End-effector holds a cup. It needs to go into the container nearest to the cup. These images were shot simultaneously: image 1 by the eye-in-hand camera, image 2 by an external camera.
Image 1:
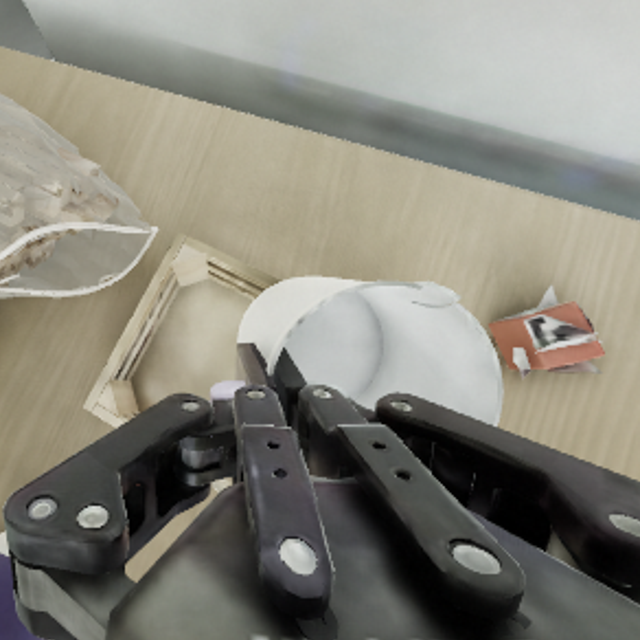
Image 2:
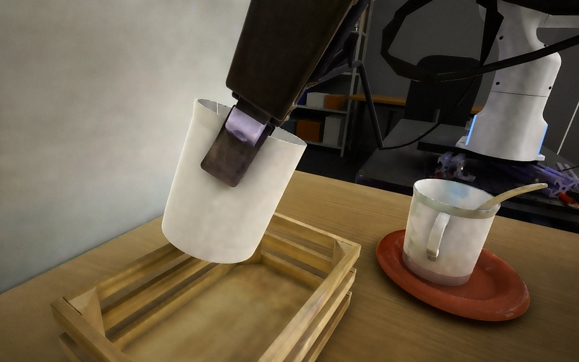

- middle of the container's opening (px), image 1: (263, 389)
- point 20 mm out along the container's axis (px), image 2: (238, 241)
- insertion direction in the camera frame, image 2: [-0.08, 0.93, 0.35]
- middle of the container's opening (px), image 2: (237, 268)
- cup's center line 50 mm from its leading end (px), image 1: (342, 370)
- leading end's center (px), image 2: (210, 234)
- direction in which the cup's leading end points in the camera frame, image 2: [-0.39, 0.89, 0.24]
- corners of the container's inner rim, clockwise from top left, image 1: (182, 242), (452, 375), (361, 566), (93, 403)
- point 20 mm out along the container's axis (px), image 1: (267, 390)
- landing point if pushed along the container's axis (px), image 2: (210, 248)
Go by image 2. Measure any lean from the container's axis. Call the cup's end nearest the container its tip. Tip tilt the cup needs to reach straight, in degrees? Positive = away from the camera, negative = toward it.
+2°
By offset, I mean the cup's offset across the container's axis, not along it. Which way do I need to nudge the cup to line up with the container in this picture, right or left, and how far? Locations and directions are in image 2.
Right, 17.3 mm
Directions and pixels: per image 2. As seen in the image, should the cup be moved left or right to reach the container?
Right
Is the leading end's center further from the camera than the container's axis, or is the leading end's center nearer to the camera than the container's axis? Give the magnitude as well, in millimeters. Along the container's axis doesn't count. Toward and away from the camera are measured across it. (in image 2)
further, 24.0 mm
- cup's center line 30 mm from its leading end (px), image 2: (225, 196)
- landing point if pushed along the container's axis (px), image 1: (299, 344)
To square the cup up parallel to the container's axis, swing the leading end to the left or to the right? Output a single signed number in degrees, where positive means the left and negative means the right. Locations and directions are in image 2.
-19
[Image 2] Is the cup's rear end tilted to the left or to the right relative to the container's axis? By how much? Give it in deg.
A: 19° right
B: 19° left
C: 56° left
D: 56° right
A
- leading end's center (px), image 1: (303, 342)
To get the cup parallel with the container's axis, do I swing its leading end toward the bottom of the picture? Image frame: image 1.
yes
